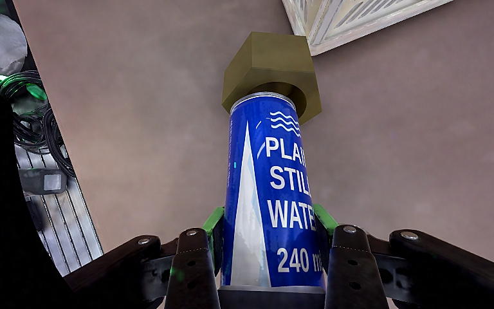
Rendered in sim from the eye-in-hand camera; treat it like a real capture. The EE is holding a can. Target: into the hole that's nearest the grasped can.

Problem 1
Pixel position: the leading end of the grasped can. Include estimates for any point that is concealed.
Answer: (262, 115)
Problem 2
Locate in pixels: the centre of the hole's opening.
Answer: (272, 108)
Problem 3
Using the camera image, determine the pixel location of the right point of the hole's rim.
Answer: (306, 105)
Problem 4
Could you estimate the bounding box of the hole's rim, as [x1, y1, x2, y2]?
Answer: [240, 81, 306, 128]
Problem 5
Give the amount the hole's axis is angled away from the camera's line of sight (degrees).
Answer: 47
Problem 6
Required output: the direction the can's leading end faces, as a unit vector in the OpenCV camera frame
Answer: [0.00, -0.87, 0.49]
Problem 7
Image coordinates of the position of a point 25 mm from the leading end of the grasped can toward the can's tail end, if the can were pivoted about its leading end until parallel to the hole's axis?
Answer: (263, 141)
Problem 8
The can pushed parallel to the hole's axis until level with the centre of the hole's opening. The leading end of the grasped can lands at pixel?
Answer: (262, 105)
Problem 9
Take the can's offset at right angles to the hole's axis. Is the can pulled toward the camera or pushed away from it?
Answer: pulled
